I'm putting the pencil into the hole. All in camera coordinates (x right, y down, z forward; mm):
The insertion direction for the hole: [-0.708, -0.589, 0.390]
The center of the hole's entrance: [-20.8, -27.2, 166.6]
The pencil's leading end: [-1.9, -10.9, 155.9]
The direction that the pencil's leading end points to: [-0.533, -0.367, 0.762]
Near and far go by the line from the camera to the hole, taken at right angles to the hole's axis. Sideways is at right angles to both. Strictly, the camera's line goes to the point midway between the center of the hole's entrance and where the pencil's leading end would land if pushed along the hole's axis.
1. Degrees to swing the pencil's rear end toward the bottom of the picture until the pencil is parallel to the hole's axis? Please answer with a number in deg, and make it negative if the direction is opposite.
5
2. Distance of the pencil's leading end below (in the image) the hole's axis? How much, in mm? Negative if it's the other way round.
0.4
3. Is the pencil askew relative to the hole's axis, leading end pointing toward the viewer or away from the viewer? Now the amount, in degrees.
away, 27°
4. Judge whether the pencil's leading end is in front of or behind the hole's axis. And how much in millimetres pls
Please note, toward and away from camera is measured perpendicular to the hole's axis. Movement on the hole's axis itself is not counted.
in front, 0.1 mm
